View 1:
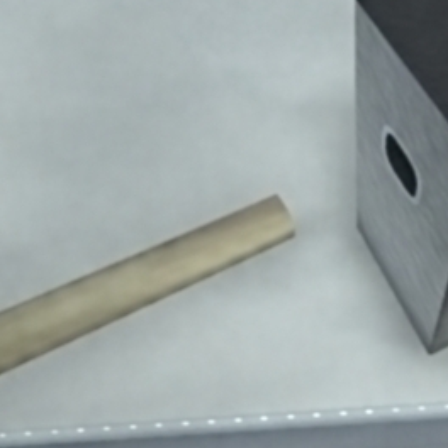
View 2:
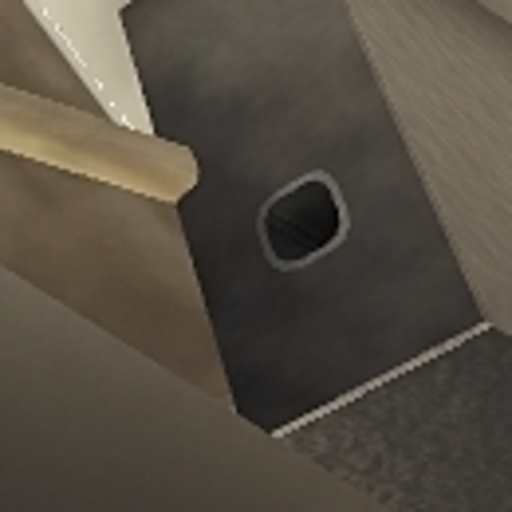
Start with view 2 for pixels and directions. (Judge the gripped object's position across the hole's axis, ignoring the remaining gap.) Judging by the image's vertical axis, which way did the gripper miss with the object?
Down
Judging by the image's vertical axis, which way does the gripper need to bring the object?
Up
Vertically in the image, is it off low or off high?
Low
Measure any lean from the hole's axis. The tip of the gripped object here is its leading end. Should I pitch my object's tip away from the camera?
No.
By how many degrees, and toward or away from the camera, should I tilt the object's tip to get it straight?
2.4 degrees, toward the camera.
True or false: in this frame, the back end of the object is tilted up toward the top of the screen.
False
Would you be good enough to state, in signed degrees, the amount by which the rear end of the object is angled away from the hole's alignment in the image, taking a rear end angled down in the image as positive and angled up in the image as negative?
+8.1°
